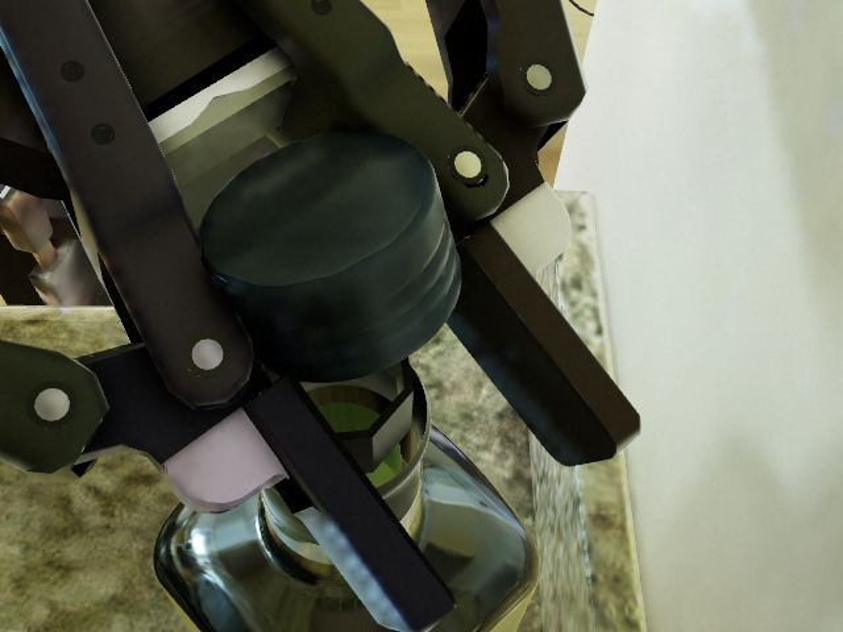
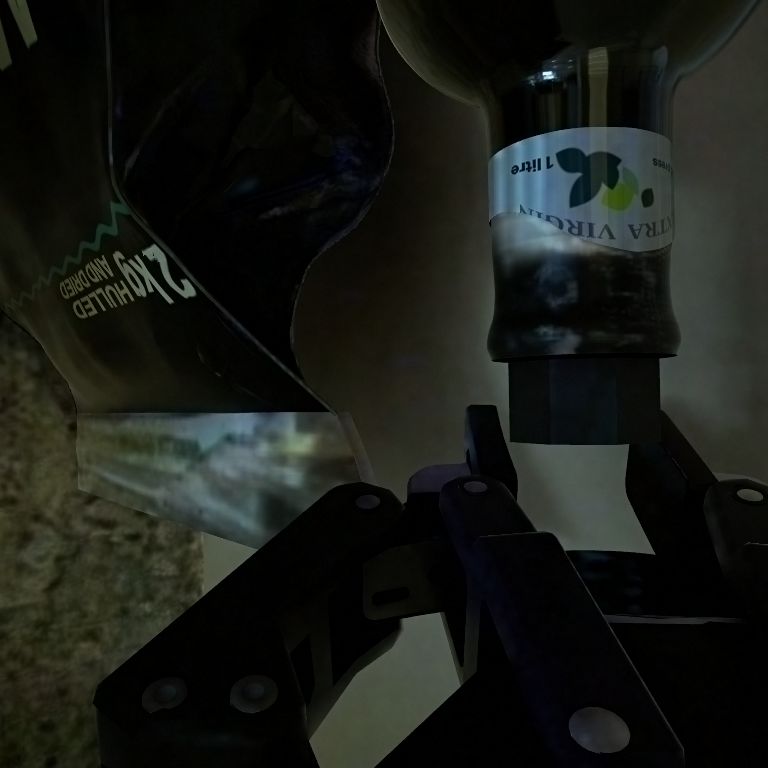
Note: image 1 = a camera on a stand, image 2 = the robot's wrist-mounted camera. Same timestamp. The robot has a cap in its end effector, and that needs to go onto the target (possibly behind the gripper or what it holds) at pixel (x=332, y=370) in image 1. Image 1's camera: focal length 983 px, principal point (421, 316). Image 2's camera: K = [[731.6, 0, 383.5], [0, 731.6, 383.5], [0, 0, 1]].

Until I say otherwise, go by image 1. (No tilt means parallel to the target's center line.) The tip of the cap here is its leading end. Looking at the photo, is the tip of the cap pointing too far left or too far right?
It's pointing too far right.

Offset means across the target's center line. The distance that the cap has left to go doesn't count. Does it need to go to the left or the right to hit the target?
left

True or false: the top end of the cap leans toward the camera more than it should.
False

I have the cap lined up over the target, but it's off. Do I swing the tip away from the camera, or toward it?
Away from the camera.

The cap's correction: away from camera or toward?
Away from the camera.

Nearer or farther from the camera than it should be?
nearer
